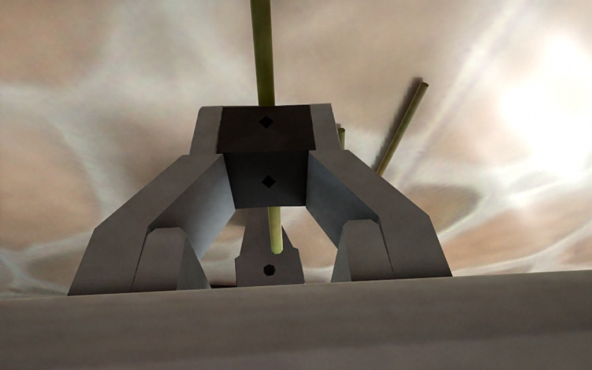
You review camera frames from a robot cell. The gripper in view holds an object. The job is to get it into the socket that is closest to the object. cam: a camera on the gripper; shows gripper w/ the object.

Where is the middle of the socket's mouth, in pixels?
(269, 270)

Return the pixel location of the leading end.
(277, 249)

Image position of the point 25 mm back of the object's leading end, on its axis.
(273, 200)

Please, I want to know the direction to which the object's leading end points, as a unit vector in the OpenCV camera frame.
[0.00, 0.71, 0.71]

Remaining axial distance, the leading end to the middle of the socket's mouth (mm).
21 mm

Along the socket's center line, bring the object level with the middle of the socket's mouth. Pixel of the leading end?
(278, 275)

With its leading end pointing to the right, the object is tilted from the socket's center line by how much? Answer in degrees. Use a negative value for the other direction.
+1

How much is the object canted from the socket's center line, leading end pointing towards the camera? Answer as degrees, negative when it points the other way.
+5

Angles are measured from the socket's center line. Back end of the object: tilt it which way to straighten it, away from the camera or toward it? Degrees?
Toward the camera, 5°

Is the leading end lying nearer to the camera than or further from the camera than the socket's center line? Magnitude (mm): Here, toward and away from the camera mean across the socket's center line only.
3 mm nearer

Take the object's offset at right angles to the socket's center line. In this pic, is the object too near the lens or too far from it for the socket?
Too near
